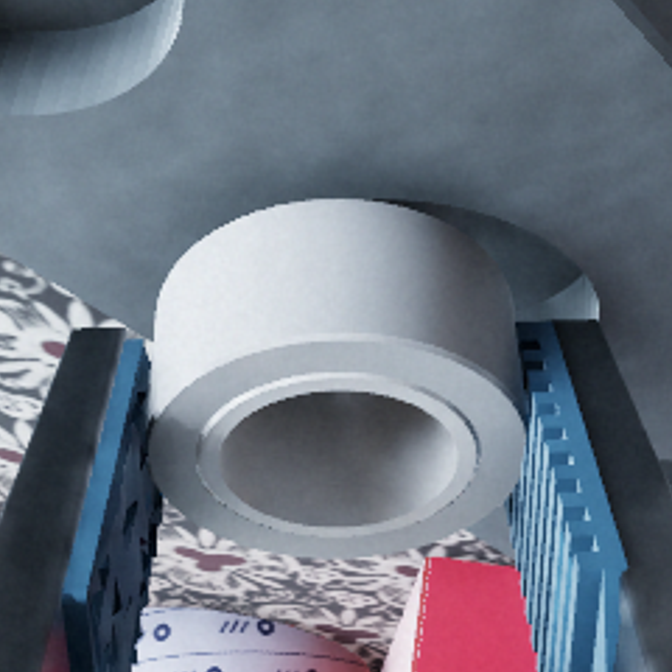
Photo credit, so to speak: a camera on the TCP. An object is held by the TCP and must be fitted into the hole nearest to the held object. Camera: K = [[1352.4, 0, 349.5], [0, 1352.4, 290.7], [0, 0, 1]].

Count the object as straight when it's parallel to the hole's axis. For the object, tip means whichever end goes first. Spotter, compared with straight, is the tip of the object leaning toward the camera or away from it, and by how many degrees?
Away from the camera, 11°

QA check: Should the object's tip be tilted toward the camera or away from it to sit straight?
The tip should be tilted 11° toward the camera.

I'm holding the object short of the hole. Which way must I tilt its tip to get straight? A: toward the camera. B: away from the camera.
A

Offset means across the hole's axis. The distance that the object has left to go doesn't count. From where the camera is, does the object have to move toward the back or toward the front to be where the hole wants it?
back

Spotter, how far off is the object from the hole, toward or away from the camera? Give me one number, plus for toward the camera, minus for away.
+5.7 mm

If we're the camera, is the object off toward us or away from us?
toward us

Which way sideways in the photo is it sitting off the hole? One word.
left

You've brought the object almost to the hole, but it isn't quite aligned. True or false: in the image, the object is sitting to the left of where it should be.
True

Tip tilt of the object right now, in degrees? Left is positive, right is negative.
+7°

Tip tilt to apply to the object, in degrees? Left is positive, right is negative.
-7°

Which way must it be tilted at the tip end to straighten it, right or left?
right
